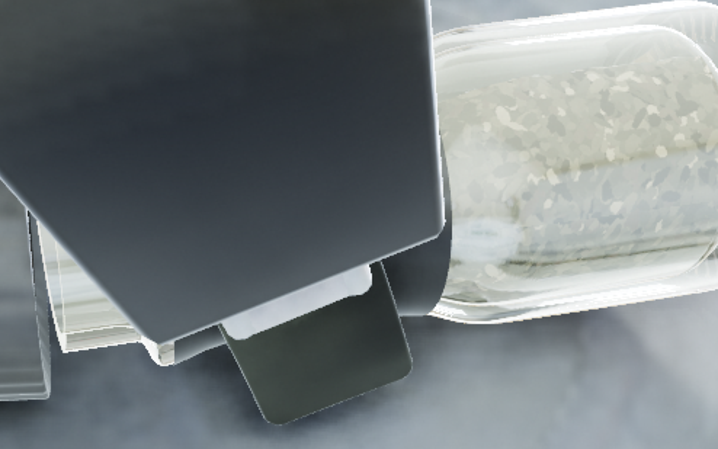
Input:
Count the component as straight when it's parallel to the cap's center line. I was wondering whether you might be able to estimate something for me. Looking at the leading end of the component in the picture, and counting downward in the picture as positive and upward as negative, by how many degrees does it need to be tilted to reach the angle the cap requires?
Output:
-3.6°
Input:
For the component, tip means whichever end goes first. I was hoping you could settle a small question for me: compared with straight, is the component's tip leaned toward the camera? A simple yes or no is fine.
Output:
No
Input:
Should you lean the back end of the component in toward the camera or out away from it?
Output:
away
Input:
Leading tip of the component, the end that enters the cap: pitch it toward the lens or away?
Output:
Toward the lens
